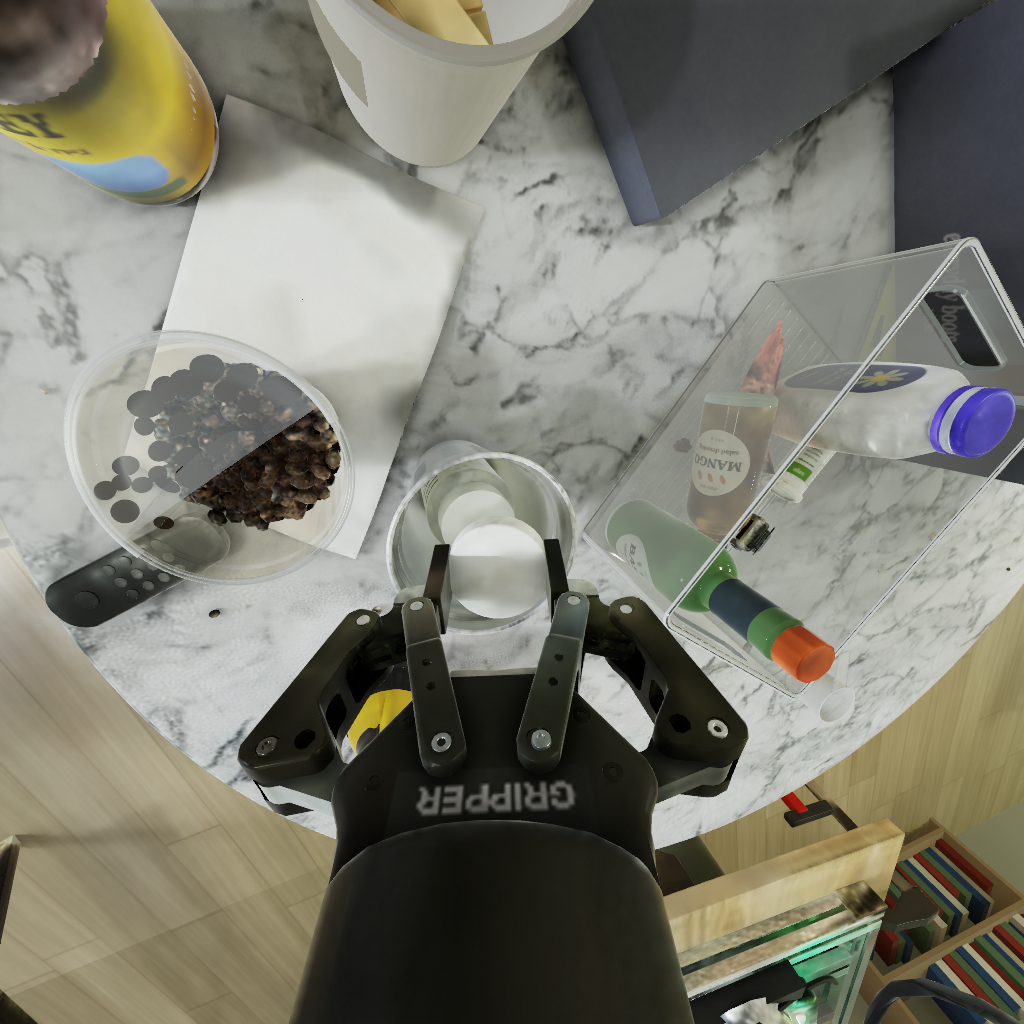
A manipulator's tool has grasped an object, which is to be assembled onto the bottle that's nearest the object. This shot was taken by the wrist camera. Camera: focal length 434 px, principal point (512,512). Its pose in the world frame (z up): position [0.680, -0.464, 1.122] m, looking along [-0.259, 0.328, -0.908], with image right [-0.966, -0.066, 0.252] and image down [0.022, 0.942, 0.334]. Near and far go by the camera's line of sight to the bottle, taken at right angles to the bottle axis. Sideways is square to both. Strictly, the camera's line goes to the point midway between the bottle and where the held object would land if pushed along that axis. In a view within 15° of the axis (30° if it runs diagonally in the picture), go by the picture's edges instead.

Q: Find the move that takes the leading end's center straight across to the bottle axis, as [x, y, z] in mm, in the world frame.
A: [3.6, -5.4, 0.0]
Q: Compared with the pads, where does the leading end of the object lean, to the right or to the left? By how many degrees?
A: 1 deg right
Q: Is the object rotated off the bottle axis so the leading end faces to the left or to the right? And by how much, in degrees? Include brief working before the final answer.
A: Leading end at (498,562)
10 mm back along its center line: (498,570)
If it were straight, that would be at (503,571)
The difference has a component of 4.7 px to the left
At about 2.2 px/mm, that's 4.7 / 2.2 = 2.1 mm
Its rear end leans asin(2.1 / 10) = 12° that way, so its leading end points to the right
=> 12 deg right
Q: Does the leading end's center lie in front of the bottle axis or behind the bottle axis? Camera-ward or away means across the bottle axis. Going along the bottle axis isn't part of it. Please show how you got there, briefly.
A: Leading end at (498,562), bottle at (479,526)
Gap along the axis ≈ 33.5 mm
Pushed straight on, it lands at (485,535)
Its miss has a component of 10.8 px away from the viewer
Scale that way ≈ 1.67 px/mm
Offset = 10.8 / 1.67 = 6.5 mm
=> behind
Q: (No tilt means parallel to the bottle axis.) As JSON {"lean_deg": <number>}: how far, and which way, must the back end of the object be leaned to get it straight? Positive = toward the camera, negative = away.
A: {"lean_deg": -9}
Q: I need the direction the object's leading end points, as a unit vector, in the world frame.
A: [-0.26, 0.04, -0.96]
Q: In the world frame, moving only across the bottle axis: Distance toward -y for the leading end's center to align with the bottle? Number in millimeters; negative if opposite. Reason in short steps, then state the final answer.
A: Move to the right ≈ -0.7 mm, along [-0.89, -0.46, 0.00]
Move away from the viewer ≈ -6.5 mm, along [-0.46, 0.89, 0.00]
y: -0.7 × -0.46 + -6.5 × 0.89 = -5.5 mm
=> +5.5
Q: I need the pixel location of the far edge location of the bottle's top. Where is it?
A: (494,556)
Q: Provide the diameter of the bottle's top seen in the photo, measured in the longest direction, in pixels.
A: 75
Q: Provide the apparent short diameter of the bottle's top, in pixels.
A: 68
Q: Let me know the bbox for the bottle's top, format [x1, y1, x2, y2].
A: [441, 490, 515, 560]
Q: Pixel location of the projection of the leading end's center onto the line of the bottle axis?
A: (492,552)
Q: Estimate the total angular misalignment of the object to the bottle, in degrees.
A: 15
